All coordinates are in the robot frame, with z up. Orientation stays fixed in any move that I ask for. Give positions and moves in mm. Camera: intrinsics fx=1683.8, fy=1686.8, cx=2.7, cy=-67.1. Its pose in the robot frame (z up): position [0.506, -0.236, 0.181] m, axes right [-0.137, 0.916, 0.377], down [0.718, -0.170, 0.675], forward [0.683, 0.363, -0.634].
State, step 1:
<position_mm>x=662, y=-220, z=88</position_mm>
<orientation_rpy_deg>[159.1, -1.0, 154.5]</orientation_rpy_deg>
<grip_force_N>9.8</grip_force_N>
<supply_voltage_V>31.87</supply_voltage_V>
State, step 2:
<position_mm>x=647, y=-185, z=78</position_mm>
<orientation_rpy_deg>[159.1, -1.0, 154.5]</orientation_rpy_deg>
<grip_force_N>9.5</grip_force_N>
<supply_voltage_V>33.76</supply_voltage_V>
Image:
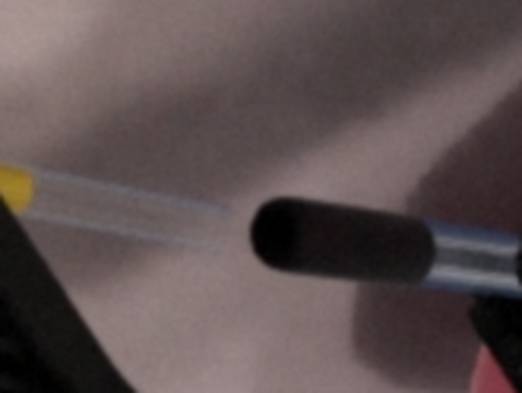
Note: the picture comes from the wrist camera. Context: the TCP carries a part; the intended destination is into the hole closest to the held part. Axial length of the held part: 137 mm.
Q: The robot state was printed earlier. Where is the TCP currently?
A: x=647, y=-185, z=78

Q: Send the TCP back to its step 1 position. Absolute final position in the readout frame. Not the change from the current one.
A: x=662, y=-220, z=88

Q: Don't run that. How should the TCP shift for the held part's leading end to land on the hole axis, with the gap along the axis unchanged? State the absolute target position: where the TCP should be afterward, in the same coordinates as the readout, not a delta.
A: x=646, y=-185, z=78
